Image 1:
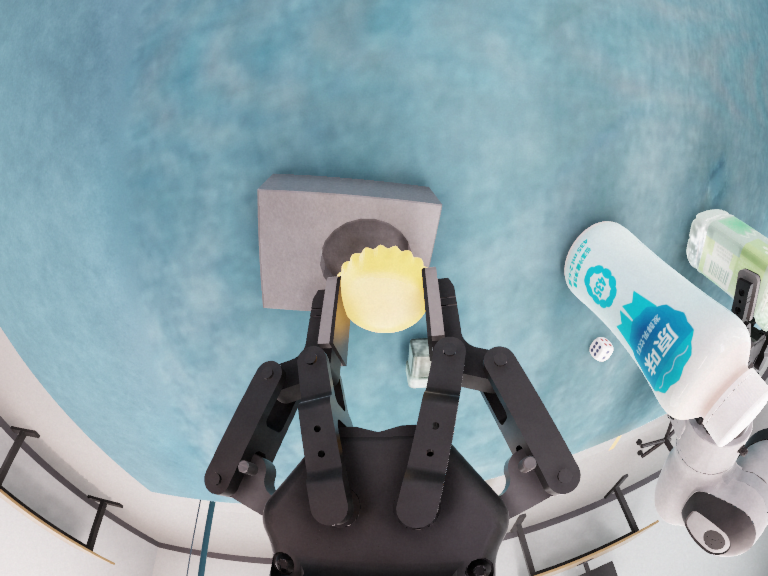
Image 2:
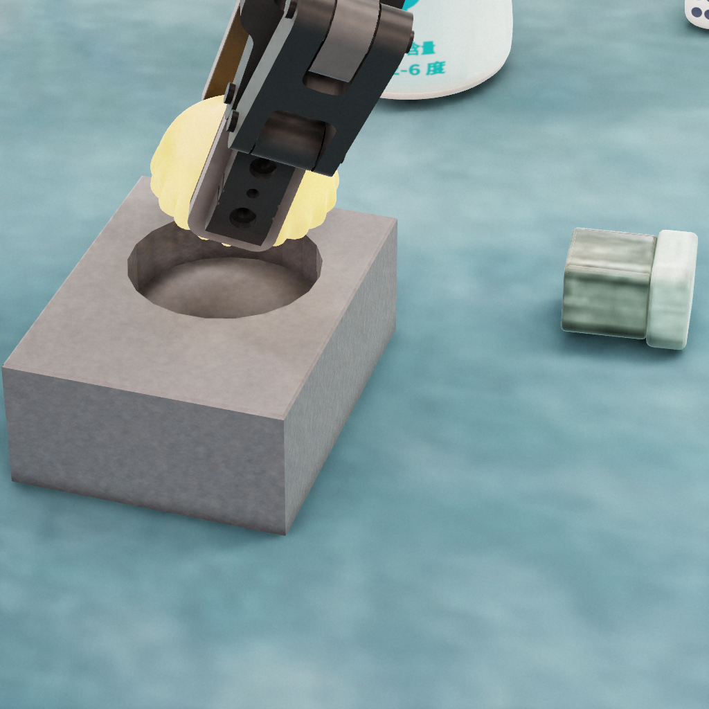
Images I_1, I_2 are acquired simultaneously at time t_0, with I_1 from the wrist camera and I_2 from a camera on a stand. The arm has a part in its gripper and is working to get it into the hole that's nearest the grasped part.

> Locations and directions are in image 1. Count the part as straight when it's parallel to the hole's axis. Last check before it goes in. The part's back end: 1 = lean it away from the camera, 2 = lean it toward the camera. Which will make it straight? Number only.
2
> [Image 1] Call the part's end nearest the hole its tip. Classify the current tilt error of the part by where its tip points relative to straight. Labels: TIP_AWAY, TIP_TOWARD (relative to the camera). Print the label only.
TIP_TOWARD
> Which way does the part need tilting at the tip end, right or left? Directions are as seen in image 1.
Left
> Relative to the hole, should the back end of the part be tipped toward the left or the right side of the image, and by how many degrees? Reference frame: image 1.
Toward the right side, 7 degrees
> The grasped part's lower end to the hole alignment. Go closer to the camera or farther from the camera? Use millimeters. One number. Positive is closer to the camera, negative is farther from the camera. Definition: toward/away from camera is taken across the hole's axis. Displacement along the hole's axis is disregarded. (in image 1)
3.9
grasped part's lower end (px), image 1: [385, 281]
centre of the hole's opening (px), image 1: [366, 262]
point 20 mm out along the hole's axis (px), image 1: [367, 281]
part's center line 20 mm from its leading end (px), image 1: [383, 309]
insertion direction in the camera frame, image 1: [-0.08, -0.53, 0.84]
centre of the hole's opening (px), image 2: [224, 263]
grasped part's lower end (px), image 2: [242, 194]
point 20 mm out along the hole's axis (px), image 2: [222, 195]
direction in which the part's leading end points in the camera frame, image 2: [-0.11, 0.73, 0.67]
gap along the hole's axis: 15.5 mm
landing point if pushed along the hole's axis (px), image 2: [244, 246]
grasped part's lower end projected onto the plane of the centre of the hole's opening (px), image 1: [382, 266]
